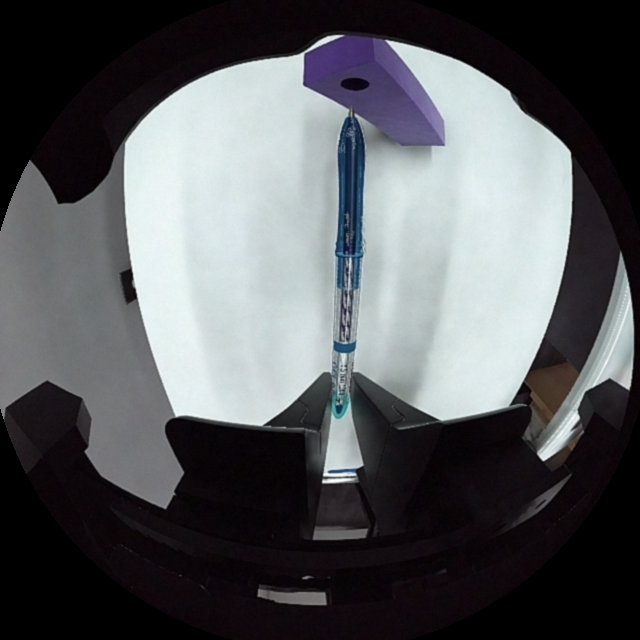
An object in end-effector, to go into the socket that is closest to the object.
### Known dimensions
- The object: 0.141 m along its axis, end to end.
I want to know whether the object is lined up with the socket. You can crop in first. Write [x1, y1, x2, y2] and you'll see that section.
[250, 30, 420, 200]
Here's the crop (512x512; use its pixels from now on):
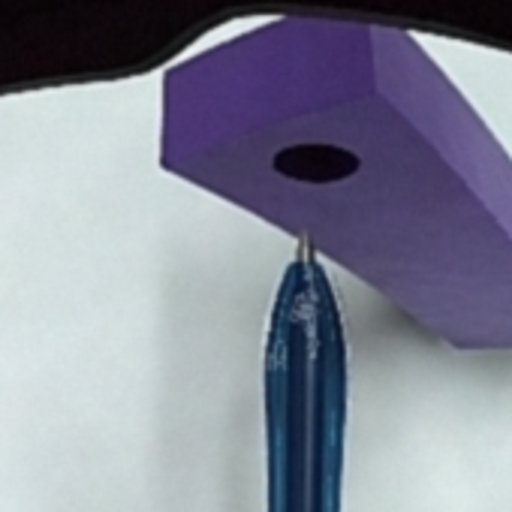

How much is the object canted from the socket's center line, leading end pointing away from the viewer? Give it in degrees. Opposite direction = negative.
-1

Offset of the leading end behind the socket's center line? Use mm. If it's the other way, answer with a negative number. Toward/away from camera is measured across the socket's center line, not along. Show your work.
Leading end at [304, 228], socket at [316, 164]
Gap along the axis ≈ 12.9 mm
Pushed straight in, it lands at [302, 146]
Its miss has a component of 17.6 px toward the viewer
Scale that way ≈ 3.94 px/mm
Offset = 17.6 / 3.94 = 4.5 mm
Answer: -4.5

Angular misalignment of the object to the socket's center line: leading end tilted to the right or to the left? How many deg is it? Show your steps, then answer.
Leading end at [304, 228]
30 mm back along its center line: [304, 462]
If it were straight, that would be at [304, 461]
The difference has a component of 0.3 px to the right
At about 9.11 px/mm, that's 0.3 / 9.11 = 0.0 mm
Its tail end leans asin(0.0 / 30) = 0° that way
Answer: 0 degrees
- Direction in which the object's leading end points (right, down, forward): [0.00, -0.89, -0.45]
